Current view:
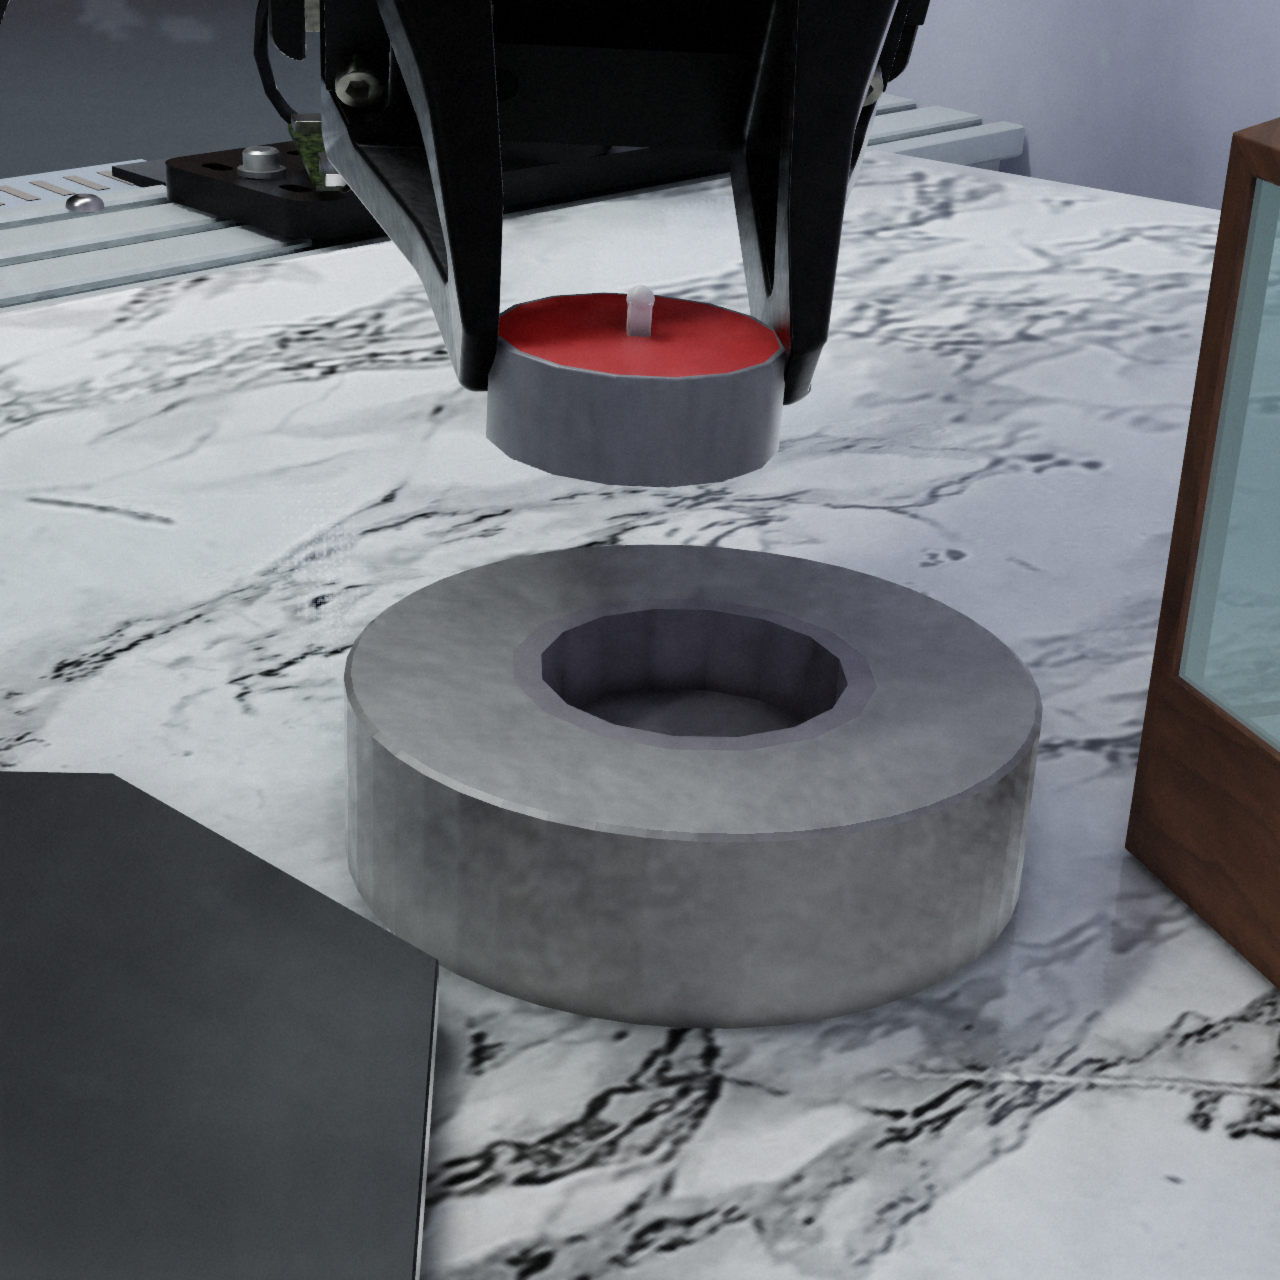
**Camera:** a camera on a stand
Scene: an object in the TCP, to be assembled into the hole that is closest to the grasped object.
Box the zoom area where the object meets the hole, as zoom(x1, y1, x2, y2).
zoom(280, 190, 1010, 920)
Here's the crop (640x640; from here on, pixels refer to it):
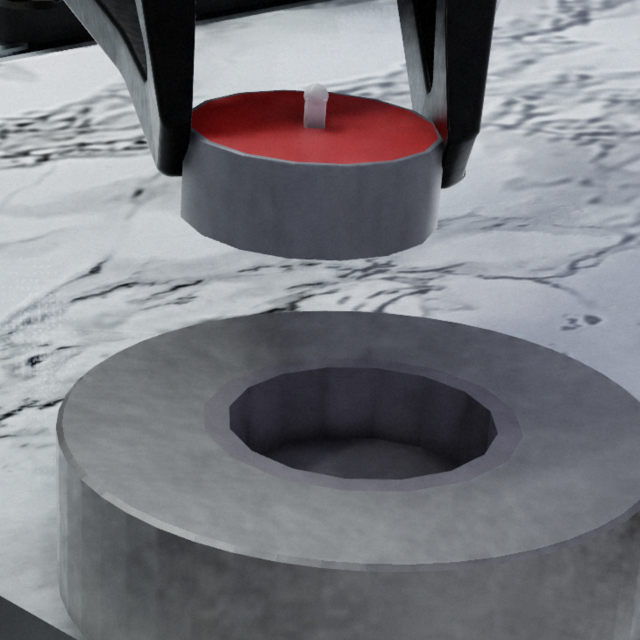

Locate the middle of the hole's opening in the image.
(362, 419)

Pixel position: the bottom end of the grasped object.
(307, 216)

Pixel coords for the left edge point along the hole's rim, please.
(227, 412)

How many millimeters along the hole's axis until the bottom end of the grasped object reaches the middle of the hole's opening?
25.9 mm

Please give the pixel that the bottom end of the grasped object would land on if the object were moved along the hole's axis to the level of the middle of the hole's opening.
(300, 375)

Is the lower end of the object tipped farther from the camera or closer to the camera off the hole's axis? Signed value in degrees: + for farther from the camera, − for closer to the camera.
0

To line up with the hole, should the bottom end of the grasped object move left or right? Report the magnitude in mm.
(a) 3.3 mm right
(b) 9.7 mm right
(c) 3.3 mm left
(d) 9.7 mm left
b

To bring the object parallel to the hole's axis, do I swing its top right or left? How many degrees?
left, 1°

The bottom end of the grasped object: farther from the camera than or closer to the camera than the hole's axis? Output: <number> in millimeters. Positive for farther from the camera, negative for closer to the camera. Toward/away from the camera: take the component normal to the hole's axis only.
+15.6
